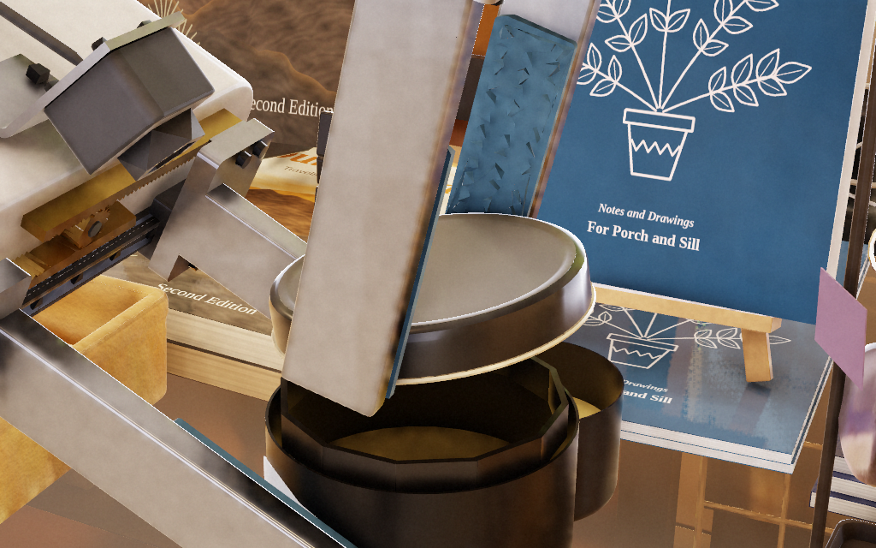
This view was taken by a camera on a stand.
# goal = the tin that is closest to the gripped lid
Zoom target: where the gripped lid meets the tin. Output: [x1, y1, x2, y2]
[180, 48, 680, 548]
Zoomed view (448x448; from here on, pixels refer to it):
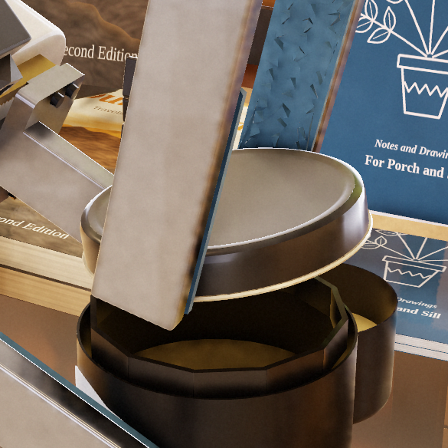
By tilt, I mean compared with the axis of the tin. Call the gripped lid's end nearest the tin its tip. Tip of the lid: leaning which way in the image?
Right
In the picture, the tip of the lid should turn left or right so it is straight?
left
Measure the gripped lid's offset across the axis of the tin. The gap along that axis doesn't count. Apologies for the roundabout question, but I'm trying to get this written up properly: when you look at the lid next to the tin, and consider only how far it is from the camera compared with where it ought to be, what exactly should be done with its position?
Move it closer to the camera
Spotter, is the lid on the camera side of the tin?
No
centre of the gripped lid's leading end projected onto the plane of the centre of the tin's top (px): [226, 283]
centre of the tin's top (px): [216, 305]
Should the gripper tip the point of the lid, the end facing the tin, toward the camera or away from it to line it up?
Away from it
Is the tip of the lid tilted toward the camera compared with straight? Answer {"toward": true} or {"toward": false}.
{"toward": true}
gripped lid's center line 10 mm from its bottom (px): [221, 197]
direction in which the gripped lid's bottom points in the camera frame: [0.13, 0.92, 0.36]
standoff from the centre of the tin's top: 12.0 mm
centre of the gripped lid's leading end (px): [227, 237]
